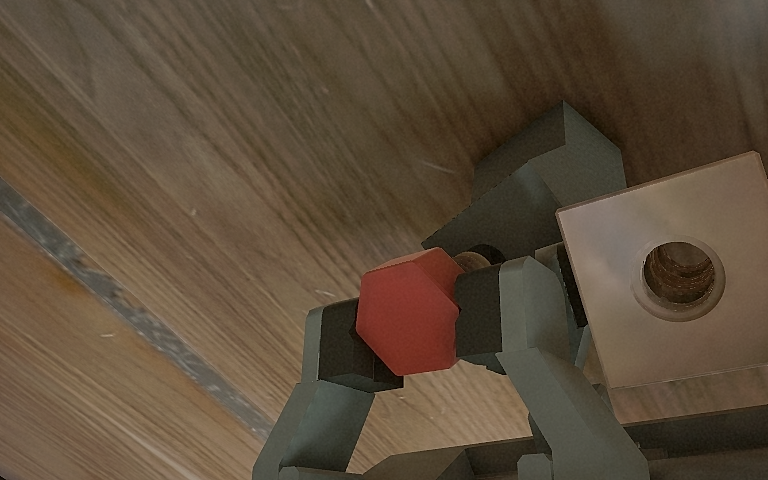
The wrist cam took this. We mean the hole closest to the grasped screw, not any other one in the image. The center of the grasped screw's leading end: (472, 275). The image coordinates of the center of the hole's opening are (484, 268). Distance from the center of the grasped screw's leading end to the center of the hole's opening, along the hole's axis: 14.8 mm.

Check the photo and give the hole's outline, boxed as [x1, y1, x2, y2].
[461, 244, 508, 292]
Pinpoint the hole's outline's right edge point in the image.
(508, 272)
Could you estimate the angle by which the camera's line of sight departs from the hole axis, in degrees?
27°
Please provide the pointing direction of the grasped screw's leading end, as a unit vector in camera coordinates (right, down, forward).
[0.52, -0.23, 0.82]
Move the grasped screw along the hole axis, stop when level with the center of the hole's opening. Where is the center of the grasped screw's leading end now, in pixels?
(494, 259)
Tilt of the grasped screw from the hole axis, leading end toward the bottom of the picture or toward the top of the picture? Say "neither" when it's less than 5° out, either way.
neither
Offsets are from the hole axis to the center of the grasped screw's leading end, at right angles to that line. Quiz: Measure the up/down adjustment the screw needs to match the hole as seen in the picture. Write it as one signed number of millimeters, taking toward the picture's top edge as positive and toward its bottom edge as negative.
-2.9 mm
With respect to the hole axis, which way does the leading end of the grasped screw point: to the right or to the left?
right
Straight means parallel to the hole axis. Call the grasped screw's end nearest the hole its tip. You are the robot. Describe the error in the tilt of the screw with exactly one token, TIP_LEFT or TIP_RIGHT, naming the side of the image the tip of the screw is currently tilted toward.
TIP_RIGHT
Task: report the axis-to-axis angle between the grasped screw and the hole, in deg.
2°
